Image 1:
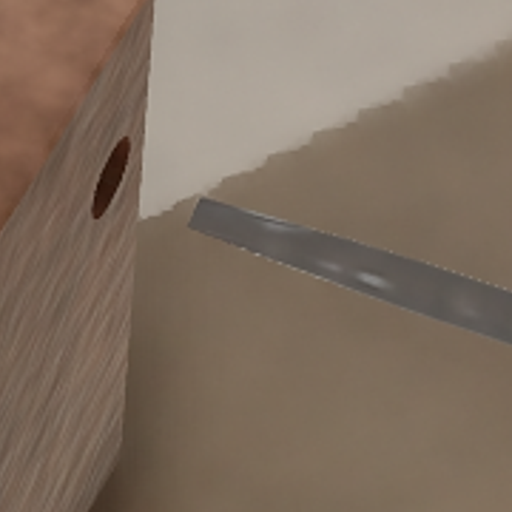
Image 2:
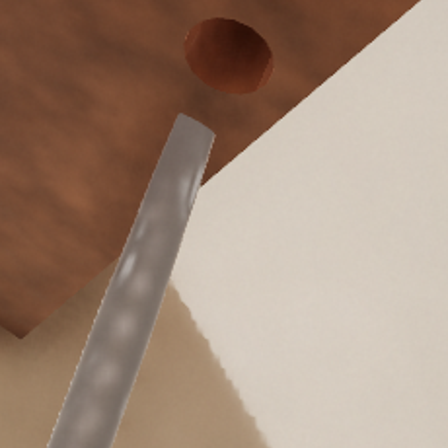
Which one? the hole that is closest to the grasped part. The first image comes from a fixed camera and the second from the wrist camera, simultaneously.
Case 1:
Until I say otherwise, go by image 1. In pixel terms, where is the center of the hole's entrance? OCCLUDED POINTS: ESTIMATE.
(111, 177)
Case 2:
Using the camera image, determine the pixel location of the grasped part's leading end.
(194, 211)
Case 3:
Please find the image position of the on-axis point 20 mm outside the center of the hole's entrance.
(295, 250)
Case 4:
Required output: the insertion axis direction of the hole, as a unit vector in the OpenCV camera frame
[-0.91, -0.36, 0.20]
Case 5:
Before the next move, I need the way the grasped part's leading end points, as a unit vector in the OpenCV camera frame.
[-0.93, -0.32, 0.18]
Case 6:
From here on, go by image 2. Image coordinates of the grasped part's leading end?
(197, 124)
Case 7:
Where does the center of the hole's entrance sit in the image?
(228, 56)
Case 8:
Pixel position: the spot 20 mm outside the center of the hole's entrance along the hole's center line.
(160, 210)
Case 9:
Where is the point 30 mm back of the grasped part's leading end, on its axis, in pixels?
(102, 382)
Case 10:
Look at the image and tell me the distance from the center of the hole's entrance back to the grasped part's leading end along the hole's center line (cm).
0.92 cm
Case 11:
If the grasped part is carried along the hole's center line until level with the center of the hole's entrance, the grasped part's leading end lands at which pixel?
(227, 56)
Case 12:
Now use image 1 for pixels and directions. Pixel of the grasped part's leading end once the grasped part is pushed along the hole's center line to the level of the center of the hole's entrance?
(110, 178)
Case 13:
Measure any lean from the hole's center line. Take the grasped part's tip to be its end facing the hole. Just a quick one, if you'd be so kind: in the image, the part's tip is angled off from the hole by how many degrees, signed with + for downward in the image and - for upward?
+3°
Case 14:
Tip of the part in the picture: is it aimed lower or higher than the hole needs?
lower
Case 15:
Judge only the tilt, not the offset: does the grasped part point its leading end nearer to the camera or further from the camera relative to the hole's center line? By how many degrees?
Nearer, 1°
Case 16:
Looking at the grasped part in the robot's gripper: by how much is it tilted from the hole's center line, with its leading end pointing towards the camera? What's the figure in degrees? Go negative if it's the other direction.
1
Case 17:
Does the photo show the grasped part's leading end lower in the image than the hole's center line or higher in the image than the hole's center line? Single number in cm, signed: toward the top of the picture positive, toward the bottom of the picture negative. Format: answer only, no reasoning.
-0.01
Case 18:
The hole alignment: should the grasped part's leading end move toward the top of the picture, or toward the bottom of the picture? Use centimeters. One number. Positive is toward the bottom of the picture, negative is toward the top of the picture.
-0.01
